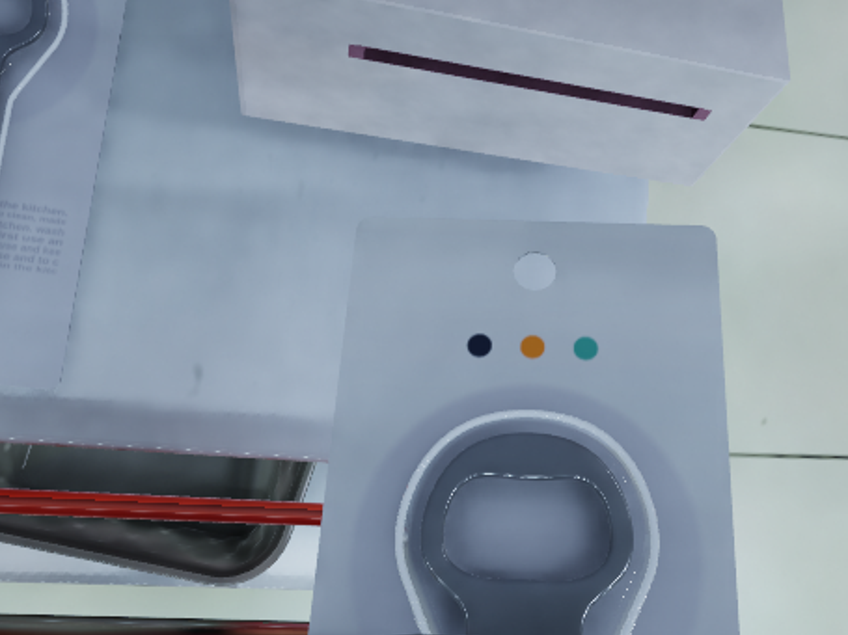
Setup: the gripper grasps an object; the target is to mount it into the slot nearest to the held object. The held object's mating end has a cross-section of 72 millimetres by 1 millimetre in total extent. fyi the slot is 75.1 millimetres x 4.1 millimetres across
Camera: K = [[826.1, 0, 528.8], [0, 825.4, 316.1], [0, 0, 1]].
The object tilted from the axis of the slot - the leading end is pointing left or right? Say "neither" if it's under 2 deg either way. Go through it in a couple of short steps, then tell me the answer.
Leading end at (536, 221)
50 mm back along its center line: (528, 469)
If it were straight, that would be at (531, 470)
The difference has a component of 2.3 px left
At about 5.56 px/mm, that's 2.3 / 5.56 = 0.4 mm
Its rear end leans asin(0.4 / 50) = 0° that way
So: neither
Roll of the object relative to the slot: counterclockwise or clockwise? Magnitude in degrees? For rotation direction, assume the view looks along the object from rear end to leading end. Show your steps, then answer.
Across its leading end, its midline runs from (360, 217) to (713, 226)
Matched to the slot, that would run from (357, 194) to (698, 246)
So it's rolled about 15° counterclockwise
So: Counterclockwise, 15 deg
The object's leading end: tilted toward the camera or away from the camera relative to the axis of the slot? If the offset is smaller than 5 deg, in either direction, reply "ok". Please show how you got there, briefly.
If it were straight, the object would be seen about 63° from end-on
It's seen about 62° from end-on
Its rear end leans 63 - 62 = 1° toward the camera, so its leading end points away from the camera
So: ok
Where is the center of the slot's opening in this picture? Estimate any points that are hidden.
(538, 84)
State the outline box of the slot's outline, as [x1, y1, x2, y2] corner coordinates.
[363, 46, 699, 118]
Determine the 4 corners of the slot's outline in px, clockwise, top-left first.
(364, 46), (699, 108), (691, 118), (363, 59)
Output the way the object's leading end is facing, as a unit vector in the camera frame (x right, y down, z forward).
[0.03, -0.93, 0.37]
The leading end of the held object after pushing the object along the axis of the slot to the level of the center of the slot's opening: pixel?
(539, 77)
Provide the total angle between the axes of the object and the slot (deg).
2 deg
